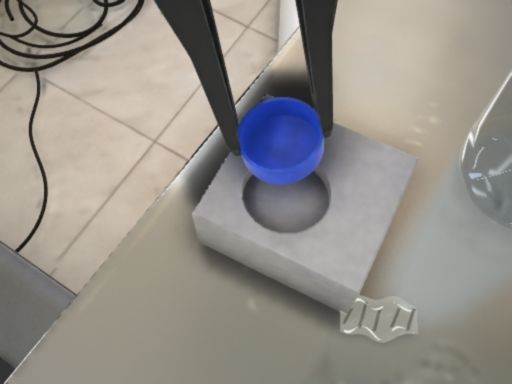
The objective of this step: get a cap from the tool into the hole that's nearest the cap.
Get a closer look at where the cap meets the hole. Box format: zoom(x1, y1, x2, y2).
zoom(150, 60, 360, 270)
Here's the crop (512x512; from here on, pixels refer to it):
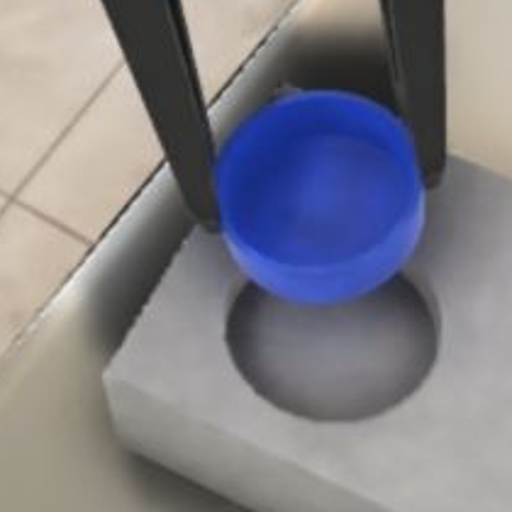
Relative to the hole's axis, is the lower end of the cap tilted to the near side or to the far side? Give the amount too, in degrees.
Far side, 2 degrees
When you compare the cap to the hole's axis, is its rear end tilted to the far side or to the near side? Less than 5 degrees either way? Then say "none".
none
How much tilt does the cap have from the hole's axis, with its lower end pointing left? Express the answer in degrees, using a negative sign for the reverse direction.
-9
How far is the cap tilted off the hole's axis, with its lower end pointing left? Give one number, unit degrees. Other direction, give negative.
-9
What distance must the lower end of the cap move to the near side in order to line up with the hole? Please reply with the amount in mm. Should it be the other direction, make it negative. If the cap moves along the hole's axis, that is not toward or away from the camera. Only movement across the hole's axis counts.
13
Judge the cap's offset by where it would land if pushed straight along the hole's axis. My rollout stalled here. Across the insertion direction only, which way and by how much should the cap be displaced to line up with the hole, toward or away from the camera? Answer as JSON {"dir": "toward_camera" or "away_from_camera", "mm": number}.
{"dir": "toward_camera", "mm": 13}
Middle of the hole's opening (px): x=332, y=320
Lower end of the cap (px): x=324, y=217
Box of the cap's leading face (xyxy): [226, 132, 424, 307]
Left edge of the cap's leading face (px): x=226, y=215
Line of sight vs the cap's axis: 29 degrees
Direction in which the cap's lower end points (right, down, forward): [0.15, 0.41, 0.90]
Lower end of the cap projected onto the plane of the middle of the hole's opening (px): x=322, y=242
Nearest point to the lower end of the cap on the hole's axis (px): x=335, y=297
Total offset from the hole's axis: 13 mm
